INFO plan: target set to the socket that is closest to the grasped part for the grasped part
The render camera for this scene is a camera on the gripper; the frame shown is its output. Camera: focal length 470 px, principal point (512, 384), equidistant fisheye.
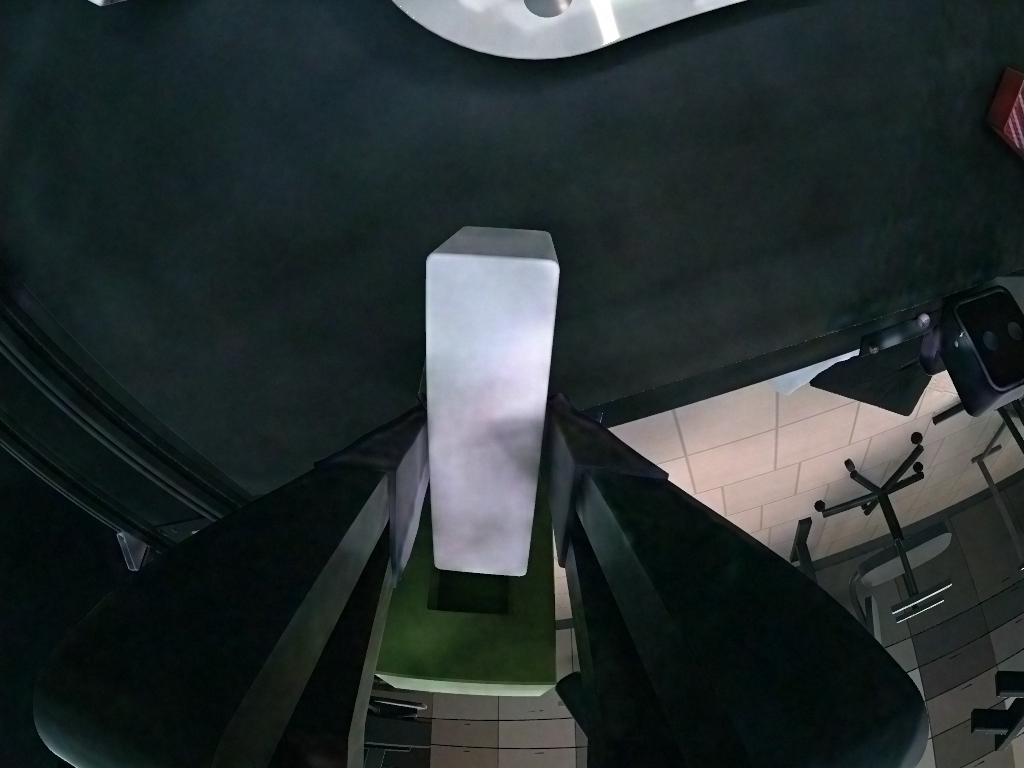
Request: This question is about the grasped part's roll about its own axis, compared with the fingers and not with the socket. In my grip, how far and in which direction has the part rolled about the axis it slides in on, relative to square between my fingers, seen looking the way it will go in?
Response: 3.6° clockwise
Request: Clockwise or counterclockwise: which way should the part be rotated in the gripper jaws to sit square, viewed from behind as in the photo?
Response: Counterclockwise
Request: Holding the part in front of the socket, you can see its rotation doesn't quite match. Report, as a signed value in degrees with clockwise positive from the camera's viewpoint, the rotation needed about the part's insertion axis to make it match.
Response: -3.0 degrees
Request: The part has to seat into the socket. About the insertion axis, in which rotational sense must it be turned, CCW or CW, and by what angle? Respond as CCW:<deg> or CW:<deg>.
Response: CCW:3.0
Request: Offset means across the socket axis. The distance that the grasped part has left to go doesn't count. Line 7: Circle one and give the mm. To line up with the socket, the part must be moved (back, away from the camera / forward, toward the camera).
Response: Forward, toward the camera, 3.4 mm
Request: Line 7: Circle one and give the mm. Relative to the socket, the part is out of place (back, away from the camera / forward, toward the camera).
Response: Back, away from the camera, 3.4 mm
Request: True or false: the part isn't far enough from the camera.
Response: False
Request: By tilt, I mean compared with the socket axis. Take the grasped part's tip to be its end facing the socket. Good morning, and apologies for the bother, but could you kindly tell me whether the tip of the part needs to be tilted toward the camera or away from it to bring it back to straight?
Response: Away
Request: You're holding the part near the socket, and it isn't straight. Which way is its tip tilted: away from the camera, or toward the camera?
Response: toward
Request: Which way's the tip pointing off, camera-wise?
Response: Toward the camera.
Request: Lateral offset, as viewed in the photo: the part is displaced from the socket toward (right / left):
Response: Right
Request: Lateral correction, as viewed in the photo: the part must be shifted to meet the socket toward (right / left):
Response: Left
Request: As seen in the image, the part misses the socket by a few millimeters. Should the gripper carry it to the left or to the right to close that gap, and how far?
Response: To the left, 3.1 mm
